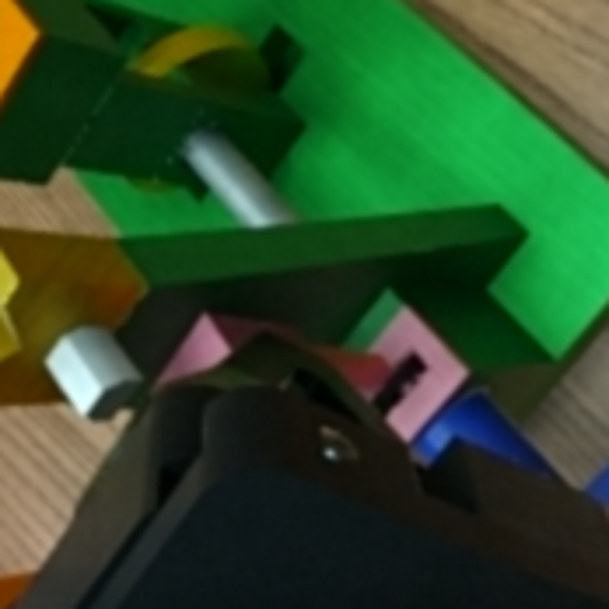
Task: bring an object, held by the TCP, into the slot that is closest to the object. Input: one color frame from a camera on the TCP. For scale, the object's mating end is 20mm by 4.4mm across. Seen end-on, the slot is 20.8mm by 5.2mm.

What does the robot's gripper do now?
Swing the object's rear end 8° down in the image and 9° closer to the camera, pivoting on its leading end. Shift the object 0.5 mm farther from the camera. Then push it straight in.
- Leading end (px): [364, 397]
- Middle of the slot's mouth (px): [389, 393]
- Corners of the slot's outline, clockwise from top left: [411, 348], [428, 367], [368, 437], [352, 418]
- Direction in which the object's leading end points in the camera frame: [0.73, 0.26, 0.63]
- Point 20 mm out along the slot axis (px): [337, 400]
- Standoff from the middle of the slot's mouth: 10.9 mm
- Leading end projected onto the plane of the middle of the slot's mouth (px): [391, 394]
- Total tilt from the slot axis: 12°
